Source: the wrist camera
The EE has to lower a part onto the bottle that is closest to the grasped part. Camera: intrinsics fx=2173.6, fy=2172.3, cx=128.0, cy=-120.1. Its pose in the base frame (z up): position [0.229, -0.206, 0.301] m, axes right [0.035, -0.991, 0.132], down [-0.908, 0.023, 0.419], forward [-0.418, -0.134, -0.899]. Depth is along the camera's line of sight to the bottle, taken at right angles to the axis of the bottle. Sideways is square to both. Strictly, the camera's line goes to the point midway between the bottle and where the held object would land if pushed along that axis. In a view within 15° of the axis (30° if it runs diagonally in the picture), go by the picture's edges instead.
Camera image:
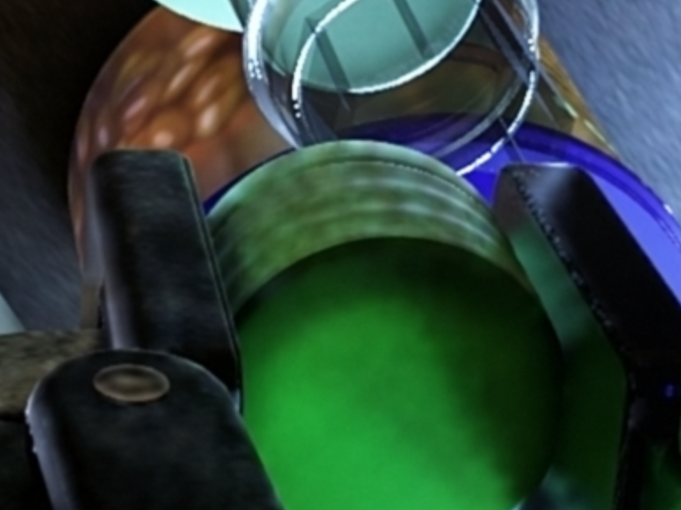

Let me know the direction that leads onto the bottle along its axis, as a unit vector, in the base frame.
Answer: [0.00, 0.00, -1.00]

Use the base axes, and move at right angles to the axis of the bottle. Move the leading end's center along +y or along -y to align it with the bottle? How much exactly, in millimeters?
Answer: 9.4 mm -y

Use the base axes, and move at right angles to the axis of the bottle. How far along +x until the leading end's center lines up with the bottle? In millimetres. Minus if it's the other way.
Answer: 7.1

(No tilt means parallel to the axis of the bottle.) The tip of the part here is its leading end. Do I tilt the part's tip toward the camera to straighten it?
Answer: Yes.

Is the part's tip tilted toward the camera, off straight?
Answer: No.

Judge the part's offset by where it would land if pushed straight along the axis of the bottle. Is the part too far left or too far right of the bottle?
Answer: left

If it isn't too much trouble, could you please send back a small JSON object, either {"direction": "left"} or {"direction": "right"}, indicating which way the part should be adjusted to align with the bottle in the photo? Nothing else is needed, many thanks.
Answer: {"direction": "right"}

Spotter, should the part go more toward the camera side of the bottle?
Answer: Yes

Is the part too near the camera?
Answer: No

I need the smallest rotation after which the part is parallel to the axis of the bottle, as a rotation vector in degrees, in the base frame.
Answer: [5, -11, 0]
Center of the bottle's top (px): (447, 154)
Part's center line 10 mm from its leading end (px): (368, 358)
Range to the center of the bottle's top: 17.3 cm
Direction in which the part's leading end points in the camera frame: [-0.05, -0.25, 0.97]
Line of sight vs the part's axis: 27 deg
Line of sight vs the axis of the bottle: 36 deg
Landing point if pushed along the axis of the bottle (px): (323, 235)
